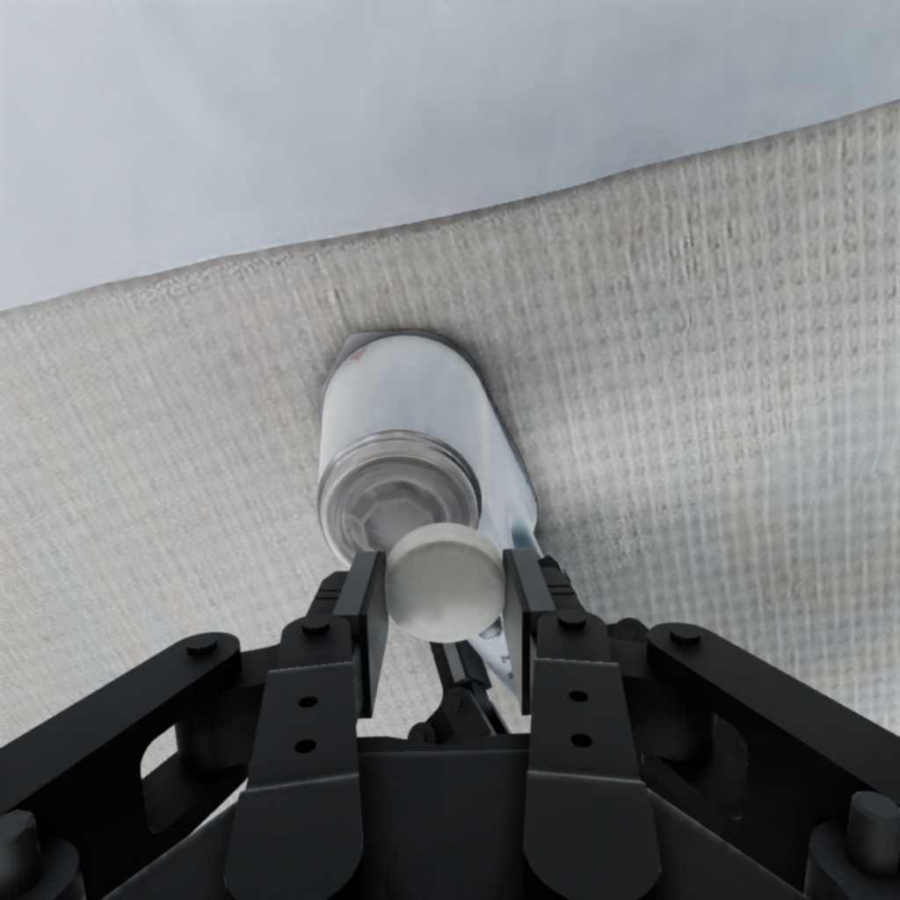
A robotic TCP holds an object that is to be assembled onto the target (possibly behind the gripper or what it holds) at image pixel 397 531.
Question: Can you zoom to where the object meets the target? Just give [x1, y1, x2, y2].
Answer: [310, 340, 630, 660]
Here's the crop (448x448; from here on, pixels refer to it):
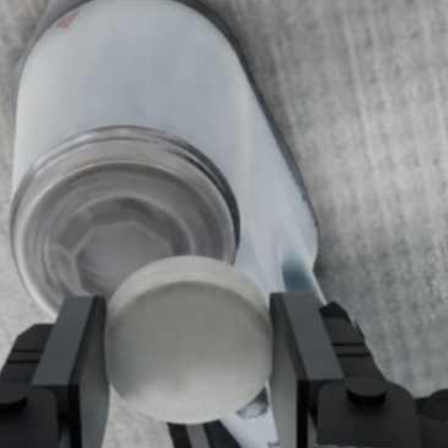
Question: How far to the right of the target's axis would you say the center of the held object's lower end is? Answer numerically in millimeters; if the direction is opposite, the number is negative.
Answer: 13.7
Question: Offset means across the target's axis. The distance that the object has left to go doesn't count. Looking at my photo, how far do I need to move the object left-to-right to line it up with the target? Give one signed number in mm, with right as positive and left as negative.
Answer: -13.7 mm
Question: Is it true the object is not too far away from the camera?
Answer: Yes
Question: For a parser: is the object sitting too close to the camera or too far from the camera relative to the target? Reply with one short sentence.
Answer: It is too close to the camera.
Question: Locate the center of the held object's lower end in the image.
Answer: (188, 328)
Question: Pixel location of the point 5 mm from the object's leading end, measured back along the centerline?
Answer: (188, 344)
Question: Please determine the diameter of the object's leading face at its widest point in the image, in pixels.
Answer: 167 px
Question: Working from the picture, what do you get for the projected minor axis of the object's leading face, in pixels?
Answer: 139 px
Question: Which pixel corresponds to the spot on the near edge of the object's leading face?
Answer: (192, 255)
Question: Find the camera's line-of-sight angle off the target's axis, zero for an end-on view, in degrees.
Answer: 31.3°
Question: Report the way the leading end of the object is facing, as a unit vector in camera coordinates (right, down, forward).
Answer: [-0.02, -0.40, 0.92]
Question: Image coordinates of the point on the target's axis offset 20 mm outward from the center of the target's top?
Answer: (117, 318)
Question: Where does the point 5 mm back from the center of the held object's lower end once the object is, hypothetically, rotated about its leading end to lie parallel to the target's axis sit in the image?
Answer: (188, 345)
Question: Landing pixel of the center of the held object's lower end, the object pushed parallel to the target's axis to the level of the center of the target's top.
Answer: (184, 220)
